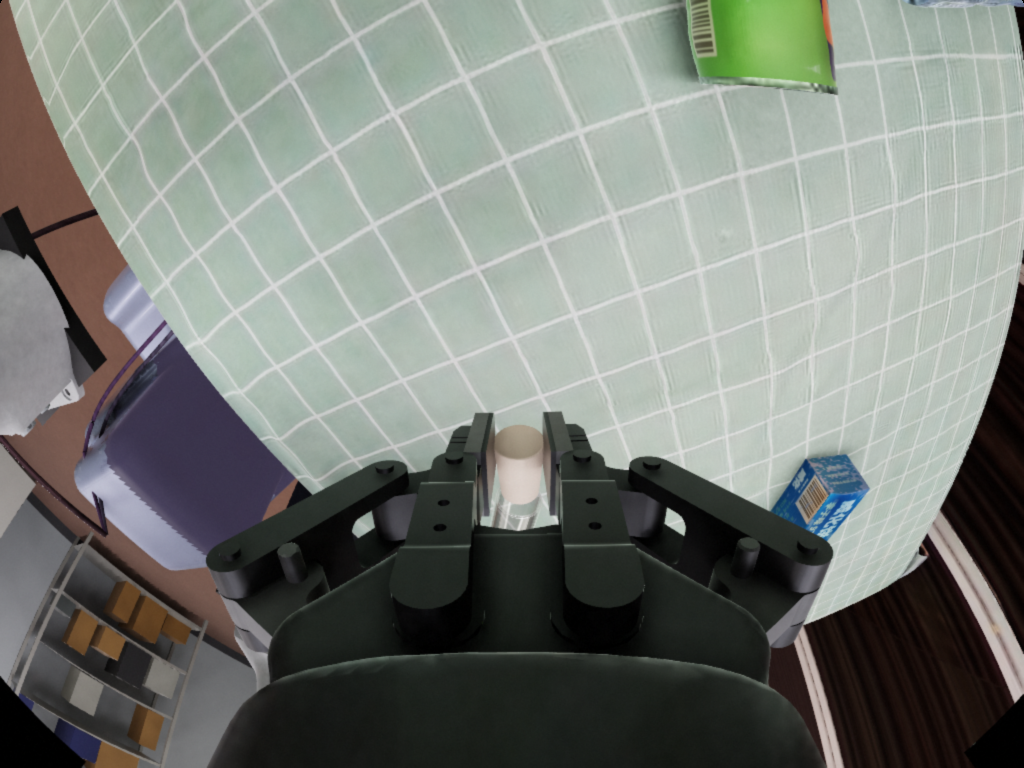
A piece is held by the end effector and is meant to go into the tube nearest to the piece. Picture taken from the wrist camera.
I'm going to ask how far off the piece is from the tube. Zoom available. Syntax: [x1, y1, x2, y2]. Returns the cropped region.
[470, 430, 580, 540]
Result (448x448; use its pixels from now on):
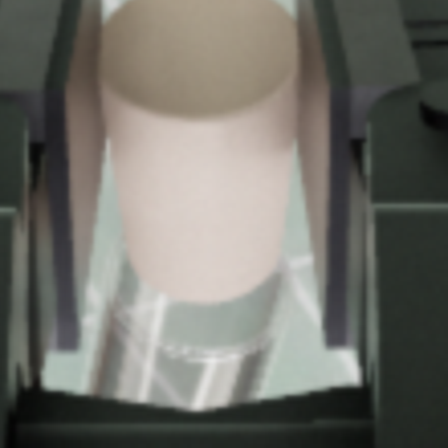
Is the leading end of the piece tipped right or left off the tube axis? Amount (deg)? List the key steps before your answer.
Leading end at (204, 246)
20 mm back along its center line: (200, 106)
If it were straight, that would be at (238, 111)
The difference has a component of 38.2 px left
At about 10.88 px/mm, that's 38.2 / 10.88 = 3.5 mm
Its tail end leans asin(3.5 / 20) = 10° that way, so its leading end points right
=> right, 10 deg
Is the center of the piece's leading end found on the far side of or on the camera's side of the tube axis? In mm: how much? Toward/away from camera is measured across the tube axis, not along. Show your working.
Leading end at (204, 246), tube at (201, 277)
Gap along the axis ≈ 3.0 mm
Pushed straight in, it lands at (199, 264)
Its miss has a component of 11.8 px away from the camera
Scale that way ≈ 7.64 px/mm
Offset = 11.8 / 7.64 = 1.5 mm
=> far side, 1.5 mm
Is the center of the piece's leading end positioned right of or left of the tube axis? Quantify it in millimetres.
left, 0.5 mm
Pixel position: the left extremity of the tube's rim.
(118, 255)
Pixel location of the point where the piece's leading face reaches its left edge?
(128, 235)
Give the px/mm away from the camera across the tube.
7.7
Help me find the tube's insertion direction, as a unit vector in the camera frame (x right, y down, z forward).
[-0.15, 0.79, 0.60]
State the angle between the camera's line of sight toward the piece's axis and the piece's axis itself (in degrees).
40 deg
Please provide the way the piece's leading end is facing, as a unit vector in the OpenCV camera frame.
[0.03, 0.81, 0.59]
